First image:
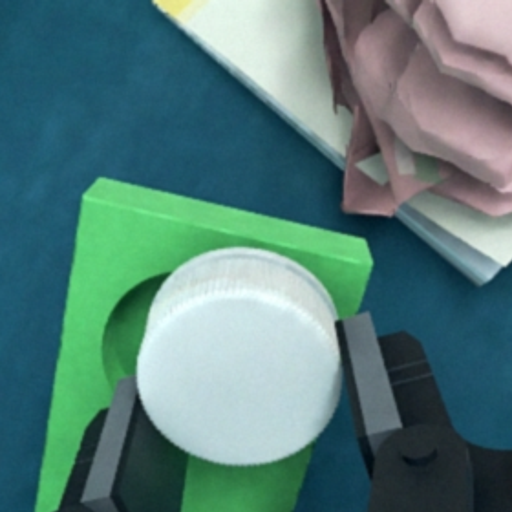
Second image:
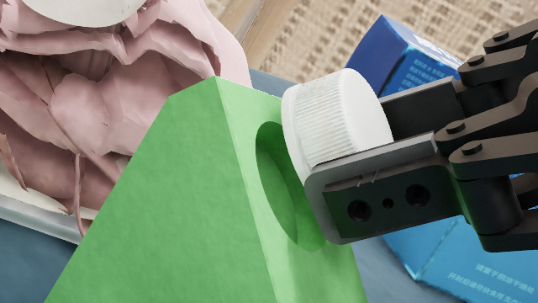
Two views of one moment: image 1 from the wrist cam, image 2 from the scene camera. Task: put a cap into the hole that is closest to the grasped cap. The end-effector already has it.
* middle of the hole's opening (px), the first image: (193, 357)
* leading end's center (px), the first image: (242, 336)
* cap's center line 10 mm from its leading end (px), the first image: (240, 361)
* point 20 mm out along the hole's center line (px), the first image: (181, 407)
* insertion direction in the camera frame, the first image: [0.09, -0.38, 0.92]
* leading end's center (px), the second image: (313, 149)
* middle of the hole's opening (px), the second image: (293, 186)
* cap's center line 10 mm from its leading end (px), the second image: (344, 137)
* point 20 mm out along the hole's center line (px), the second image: (355, 161)
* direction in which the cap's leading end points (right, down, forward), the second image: [-0.86, 0.32, 0.39]
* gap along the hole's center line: 5.6 mm
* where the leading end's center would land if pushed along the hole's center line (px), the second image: (296, 155)
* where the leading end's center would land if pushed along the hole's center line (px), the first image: (243, 324)
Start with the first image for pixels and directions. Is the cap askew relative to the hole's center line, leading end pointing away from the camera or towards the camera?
towards
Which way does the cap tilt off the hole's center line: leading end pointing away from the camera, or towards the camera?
towards
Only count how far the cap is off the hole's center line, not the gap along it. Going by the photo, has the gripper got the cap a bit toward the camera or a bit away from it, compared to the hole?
A bit toward the camera, 9.6 mm.
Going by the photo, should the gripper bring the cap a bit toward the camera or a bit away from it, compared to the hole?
A bit away from the camera, 9.6 mm.
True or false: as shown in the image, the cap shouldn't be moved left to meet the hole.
False
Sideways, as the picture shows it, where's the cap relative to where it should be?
Too far right
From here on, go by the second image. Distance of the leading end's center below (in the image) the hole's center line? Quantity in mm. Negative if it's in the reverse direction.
-7.6
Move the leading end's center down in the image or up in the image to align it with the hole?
down
